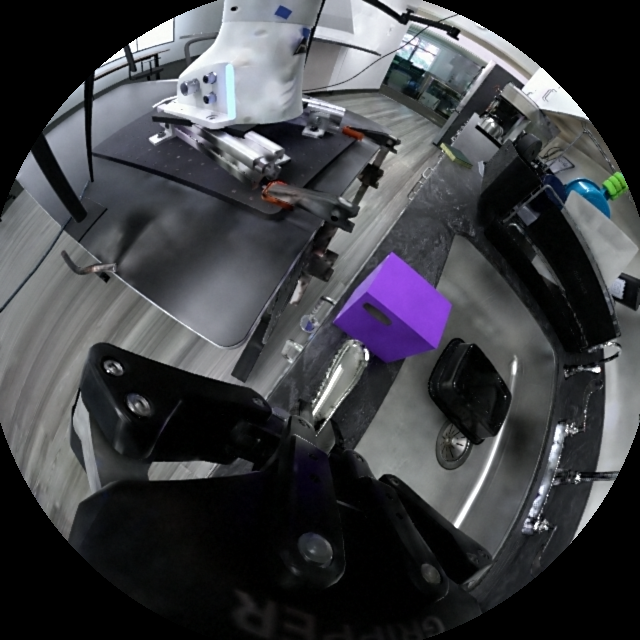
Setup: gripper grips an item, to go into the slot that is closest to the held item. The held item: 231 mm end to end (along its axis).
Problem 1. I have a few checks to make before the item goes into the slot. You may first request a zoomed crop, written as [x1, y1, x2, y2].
[260, 270, 450, 460]
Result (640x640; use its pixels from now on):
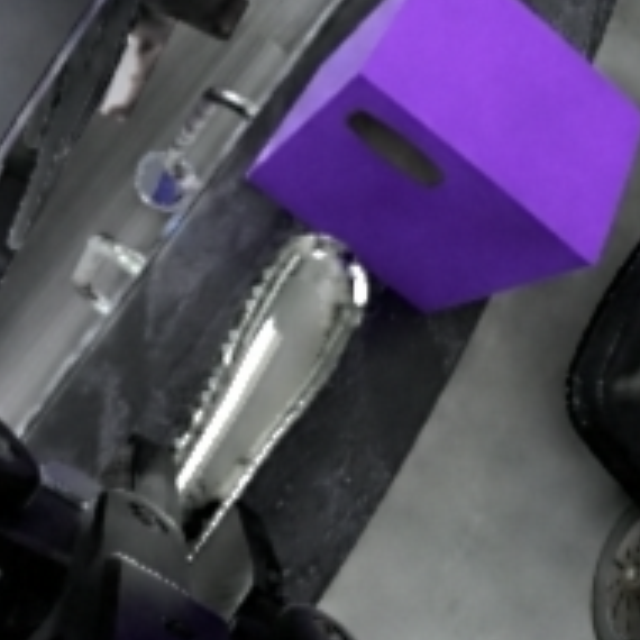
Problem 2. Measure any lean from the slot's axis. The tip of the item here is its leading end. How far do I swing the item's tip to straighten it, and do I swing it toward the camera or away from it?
5.9°, toward the camera
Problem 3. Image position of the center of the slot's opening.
(395,149)
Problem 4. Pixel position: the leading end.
(338,248)
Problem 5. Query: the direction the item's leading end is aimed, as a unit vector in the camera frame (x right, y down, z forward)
[0.52, -0.70, 0.48]
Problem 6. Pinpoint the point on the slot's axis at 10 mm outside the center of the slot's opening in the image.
(373,186)
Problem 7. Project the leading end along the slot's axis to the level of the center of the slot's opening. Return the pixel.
(396,149)
